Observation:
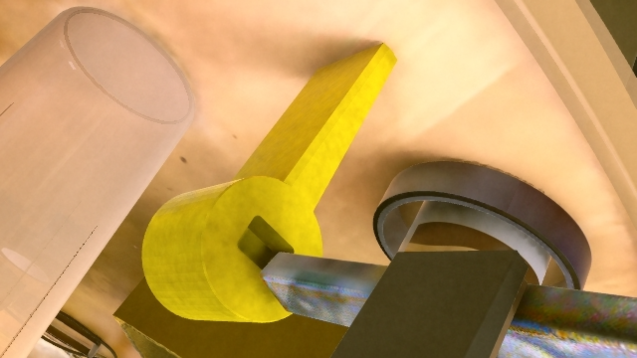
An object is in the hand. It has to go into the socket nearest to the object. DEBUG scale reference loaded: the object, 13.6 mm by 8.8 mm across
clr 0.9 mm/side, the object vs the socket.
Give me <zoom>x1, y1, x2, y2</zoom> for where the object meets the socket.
<zoom>170, 138, 390, 358</zoom>
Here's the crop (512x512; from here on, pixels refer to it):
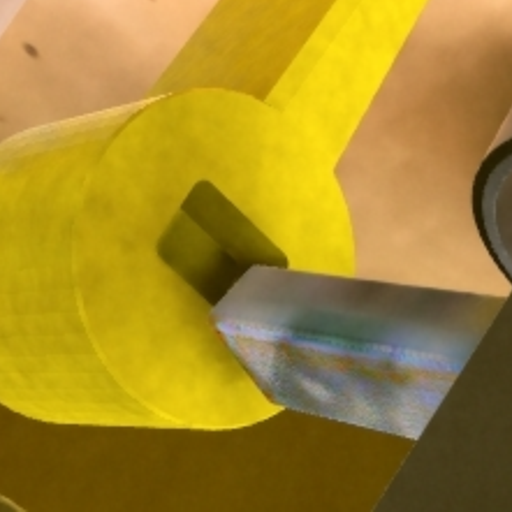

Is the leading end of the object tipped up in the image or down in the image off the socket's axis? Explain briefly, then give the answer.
Leading end at (260, 334)
20 mm back along its center line: (375, 355)
If it were straight, that would be at (380, 329)
The difference has a component of 25.4 px down in the image
At about 10.43 px/mm, that's 25.4 / 10.43 = 2.4 mm
Its tail end leans asin(2.4 / 20) = 7° that way, so its leading end points up in the image
Answer: up

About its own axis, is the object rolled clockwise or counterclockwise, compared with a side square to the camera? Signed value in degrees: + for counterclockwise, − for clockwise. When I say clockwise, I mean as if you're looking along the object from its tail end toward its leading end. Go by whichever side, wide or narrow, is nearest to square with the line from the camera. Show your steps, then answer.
Across its leading end, its midline runs from (234, 363) to (286, 304)
Square to the camera, that would run from (252, 375) to (268, 293)
So it's rolled about 36° clockwise
Answer: -36

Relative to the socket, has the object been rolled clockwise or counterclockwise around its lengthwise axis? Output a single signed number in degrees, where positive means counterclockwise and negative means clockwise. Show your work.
Across its leading end, its midline runs from (234, 363) to (286, 304)
Matched to the socket, that would run from (237, 367) to (283, 301)
So it's rolled about 8° clockwise
Answer: -8

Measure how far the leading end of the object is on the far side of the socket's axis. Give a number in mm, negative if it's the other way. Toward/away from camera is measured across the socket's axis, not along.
0.4

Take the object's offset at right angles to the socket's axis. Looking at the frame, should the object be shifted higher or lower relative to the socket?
Higher

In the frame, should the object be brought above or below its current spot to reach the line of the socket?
Above

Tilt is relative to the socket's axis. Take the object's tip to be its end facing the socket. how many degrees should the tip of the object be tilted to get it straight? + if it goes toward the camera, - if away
+2°
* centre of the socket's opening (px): (224, 256)
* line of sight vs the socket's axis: 34°
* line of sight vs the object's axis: 34°
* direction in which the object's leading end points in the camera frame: [-0.60, 0.01, 0.80]
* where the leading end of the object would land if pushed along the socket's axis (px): (231, 335)
